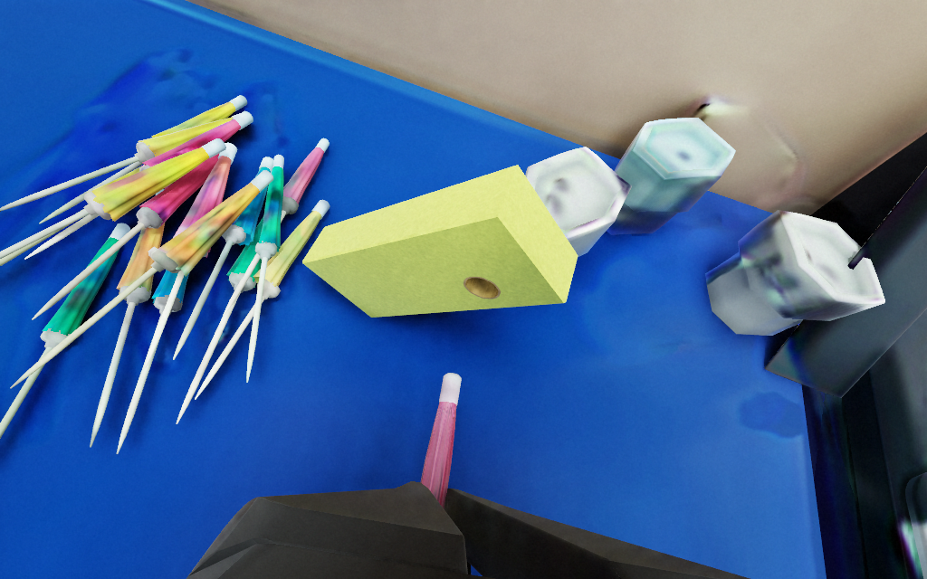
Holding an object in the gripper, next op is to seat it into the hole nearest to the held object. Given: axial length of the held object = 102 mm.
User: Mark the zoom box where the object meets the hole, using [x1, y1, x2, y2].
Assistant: [330, 250, 610, 530]
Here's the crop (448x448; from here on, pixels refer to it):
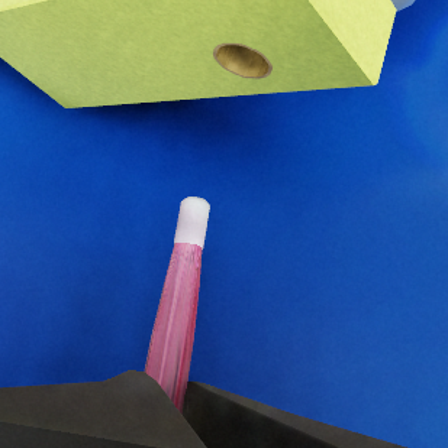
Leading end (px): (196, 198)
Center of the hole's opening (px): (242, 61)
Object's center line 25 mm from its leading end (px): (169, 352)
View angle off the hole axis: 60°
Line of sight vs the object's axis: 73°
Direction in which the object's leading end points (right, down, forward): [0.16, -0.87, 0.46]
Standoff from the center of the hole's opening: 29.1 mm
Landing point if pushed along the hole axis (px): (247, 62)

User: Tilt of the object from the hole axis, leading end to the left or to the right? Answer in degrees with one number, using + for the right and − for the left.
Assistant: -10

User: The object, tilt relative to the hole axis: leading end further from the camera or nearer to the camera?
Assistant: Nearer

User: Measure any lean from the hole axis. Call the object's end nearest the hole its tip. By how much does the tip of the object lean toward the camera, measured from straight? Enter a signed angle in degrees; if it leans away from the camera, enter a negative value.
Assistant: 2°
